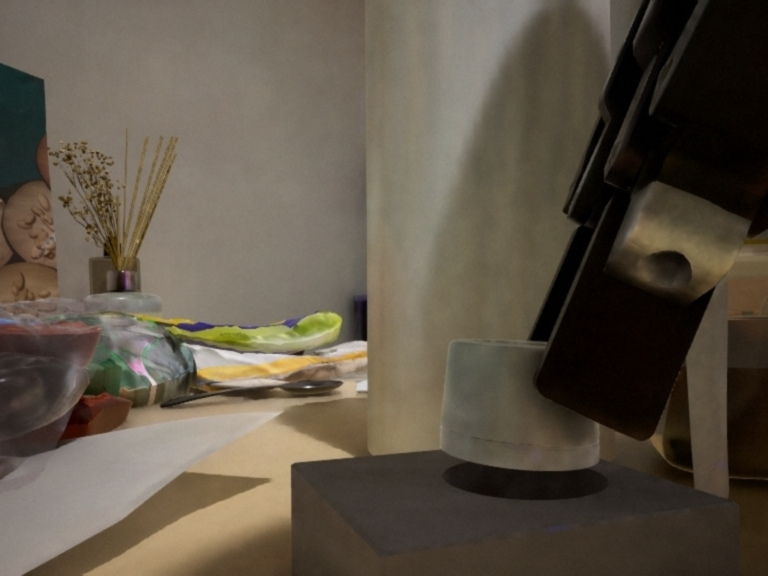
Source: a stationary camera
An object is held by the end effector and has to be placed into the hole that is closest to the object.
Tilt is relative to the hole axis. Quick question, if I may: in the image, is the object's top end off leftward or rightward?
It is off 3° rightward.
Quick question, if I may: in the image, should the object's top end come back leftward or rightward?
It should come back 3° leftward.
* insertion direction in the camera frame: [0.01, 1.00, -0.03]
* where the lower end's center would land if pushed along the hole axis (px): [518, 476]
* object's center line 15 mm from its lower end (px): [520, 376]
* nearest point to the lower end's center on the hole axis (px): [523, 450]
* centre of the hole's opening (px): [523, 476]
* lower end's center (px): [517, 450]
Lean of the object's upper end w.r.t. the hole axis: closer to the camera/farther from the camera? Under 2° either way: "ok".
ok
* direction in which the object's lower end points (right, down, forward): [-0.04, 1.00, -0.02]
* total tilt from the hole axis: 3°
